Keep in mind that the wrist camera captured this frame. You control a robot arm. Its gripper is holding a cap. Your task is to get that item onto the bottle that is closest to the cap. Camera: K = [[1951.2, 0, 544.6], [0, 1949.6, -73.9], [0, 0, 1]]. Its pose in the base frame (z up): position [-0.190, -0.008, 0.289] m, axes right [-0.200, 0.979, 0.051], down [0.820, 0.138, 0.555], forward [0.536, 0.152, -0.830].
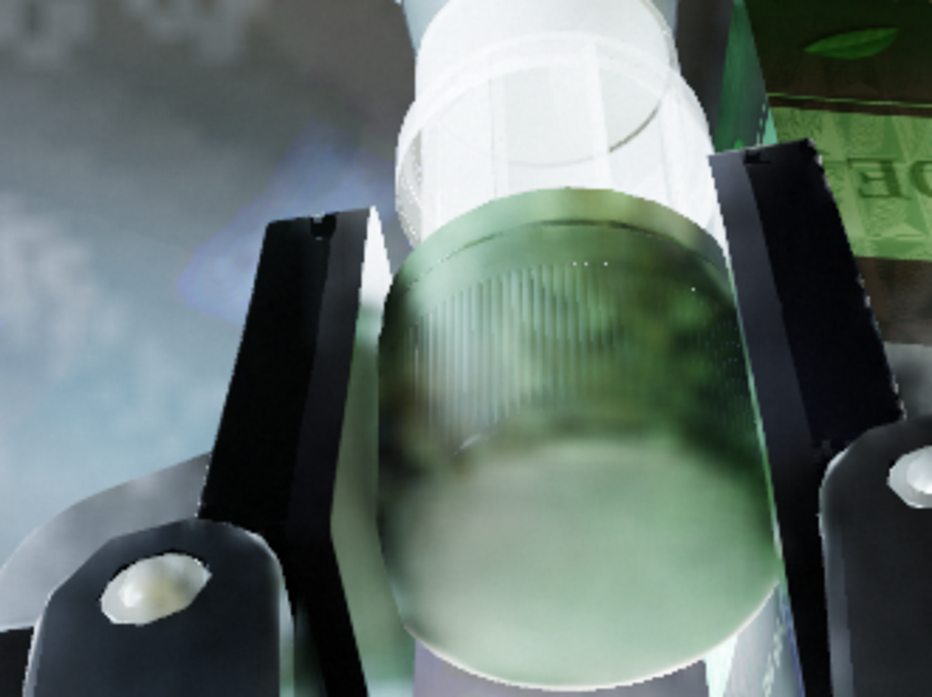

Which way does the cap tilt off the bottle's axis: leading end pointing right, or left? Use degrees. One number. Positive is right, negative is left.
0.4
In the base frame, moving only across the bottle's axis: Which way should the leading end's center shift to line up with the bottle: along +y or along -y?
+y
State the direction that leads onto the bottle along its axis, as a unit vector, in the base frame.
[0.00, 0.00, -1.00]
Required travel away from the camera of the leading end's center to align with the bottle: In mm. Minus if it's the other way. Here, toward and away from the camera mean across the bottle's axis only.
1.8
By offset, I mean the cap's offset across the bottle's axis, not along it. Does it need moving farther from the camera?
Yes.
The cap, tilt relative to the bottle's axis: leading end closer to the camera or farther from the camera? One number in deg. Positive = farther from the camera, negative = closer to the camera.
0.8
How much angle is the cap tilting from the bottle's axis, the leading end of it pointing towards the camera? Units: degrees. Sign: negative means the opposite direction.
-0.8
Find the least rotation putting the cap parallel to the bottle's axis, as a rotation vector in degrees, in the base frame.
[-1, 1, 0]
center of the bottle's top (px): (565, 291)
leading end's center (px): (565, 325)
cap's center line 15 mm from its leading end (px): (577, 500)
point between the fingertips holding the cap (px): (562, 299)
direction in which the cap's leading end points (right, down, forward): [-0.04, -0.54, 0.84]
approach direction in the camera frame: [-0.05, -0.56, 0.83]
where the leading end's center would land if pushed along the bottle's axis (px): (561, 273)
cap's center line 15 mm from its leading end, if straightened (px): (579, 502)
